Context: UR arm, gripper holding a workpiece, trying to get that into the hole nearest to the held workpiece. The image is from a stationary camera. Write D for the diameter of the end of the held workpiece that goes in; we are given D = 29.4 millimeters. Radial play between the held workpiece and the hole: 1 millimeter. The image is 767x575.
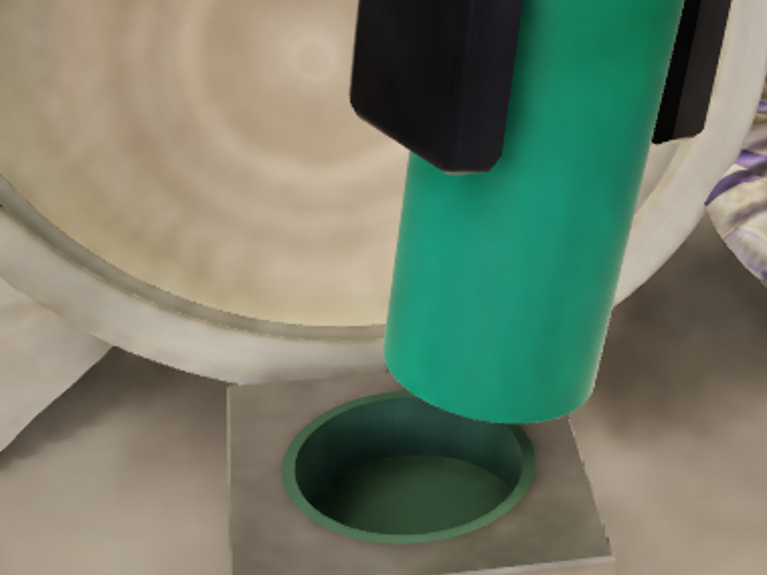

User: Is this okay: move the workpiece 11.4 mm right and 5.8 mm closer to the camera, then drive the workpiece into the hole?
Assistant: Not yet. That move goes the wrong way. Tilt the workpiece's upper end 10° left and 2° closer to the camera, pivoting on its leading end. Move the workpiece 11.4 mm left and 5.8 mm closer to the camera. Then slide it straight in.
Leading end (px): [489, 365]
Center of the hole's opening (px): [410, 461]
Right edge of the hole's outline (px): [523, 458]
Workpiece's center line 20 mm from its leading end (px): [513, 235]
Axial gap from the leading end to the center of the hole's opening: 11.8 mm
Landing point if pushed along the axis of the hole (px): [490, 434]
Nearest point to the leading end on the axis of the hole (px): [406, 391]
